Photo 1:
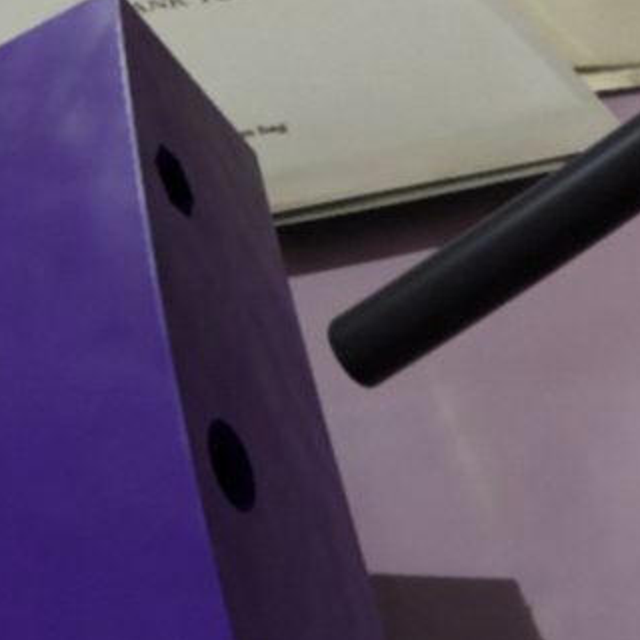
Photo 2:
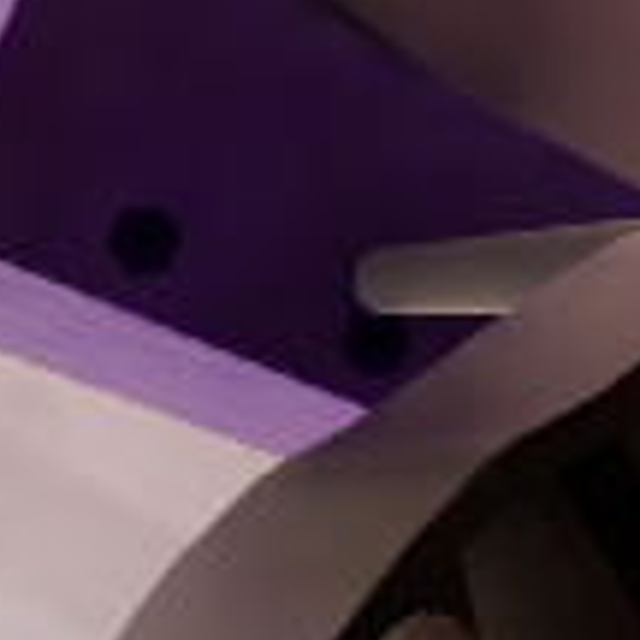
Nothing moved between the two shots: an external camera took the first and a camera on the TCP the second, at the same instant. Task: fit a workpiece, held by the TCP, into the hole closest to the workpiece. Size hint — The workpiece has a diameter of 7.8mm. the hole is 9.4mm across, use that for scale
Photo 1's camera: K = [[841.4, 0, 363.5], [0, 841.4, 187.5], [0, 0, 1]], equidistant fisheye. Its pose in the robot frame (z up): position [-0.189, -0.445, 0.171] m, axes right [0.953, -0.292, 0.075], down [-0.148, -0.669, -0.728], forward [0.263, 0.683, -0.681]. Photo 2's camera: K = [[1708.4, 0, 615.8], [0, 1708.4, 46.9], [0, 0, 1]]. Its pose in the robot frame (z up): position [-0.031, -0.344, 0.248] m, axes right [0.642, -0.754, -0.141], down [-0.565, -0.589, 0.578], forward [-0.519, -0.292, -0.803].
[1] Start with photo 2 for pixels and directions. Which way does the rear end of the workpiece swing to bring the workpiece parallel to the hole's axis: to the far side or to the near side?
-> Far side
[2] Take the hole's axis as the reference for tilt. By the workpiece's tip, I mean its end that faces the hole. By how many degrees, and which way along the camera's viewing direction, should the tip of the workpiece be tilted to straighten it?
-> 12° toward the camera
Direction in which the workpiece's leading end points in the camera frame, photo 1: [-0.81, 0.56, 0.16]
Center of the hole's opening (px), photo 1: (232, 465)
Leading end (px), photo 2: (384, 280)
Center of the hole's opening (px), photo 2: (377, 339)
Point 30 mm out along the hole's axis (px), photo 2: (504, 322)
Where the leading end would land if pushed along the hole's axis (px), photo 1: (232, 399)
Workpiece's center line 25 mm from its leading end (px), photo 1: (561, 217)
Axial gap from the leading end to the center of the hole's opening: 13 mm
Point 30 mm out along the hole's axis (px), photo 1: (533, 358)
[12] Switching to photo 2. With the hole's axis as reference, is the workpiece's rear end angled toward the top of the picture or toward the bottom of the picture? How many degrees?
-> Down, 3 degrees
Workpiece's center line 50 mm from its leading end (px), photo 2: (542, 272)
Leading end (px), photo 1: (346, 358)
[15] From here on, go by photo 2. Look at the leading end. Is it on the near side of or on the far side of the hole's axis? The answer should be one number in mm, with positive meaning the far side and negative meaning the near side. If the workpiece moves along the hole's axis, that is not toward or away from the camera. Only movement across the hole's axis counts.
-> -5
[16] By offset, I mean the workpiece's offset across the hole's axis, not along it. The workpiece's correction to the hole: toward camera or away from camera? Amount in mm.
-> Away from camera, 5 mm.
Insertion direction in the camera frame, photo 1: [-0.92, 0.37, 0.12]
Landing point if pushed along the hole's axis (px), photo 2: (334, 290)
